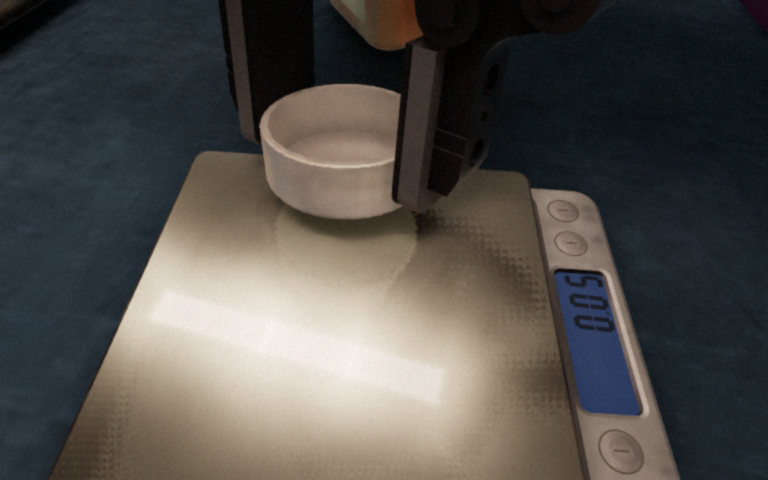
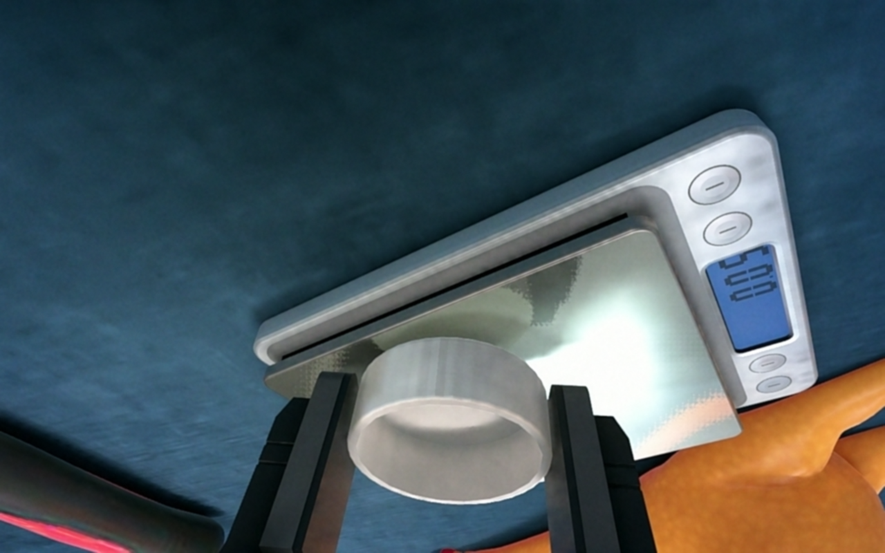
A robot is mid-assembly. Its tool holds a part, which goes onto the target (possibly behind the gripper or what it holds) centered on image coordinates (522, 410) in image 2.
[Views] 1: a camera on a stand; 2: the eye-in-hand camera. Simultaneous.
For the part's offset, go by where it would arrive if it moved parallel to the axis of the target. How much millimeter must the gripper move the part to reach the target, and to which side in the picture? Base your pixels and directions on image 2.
16 mm to the right
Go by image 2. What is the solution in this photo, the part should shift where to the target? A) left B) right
B
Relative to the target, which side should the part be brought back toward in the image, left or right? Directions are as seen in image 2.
Right
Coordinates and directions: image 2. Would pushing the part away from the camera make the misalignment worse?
No
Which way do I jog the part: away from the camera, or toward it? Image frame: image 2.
away
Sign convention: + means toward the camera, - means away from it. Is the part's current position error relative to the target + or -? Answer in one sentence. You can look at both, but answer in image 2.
The error is +.
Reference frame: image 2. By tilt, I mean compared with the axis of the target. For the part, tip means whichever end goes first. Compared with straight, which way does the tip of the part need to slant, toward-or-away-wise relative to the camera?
Toward the camera
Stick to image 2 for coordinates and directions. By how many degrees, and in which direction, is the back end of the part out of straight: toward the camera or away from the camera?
6°, toward the camera
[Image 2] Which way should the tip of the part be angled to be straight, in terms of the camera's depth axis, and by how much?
Toward the camera, 6°
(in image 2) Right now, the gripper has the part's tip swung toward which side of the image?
Right
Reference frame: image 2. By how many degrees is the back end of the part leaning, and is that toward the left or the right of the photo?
4°, toward the left.
